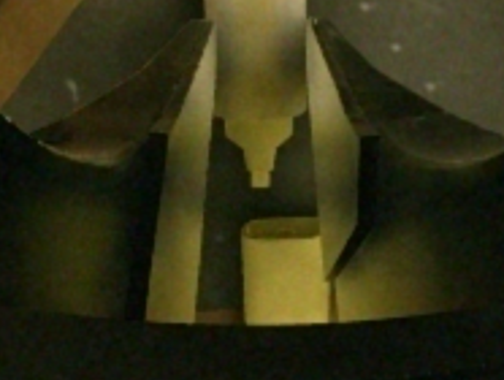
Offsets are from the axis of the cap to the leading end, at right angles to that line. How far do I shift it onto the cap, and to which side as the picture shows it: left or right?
6 mm to the right

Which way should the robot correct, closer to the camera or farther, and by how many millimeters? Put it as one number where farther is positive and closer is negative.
+7 mm

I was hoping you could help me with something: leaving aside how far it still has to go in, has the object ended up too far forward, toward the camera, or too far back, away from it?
forward

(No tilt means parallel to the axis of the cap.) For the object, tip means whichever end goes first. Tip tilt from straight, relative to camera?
11° away from the camera.

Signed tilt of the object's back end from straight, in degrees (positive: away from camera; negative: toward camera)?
-11°

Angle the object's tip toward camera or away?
toward
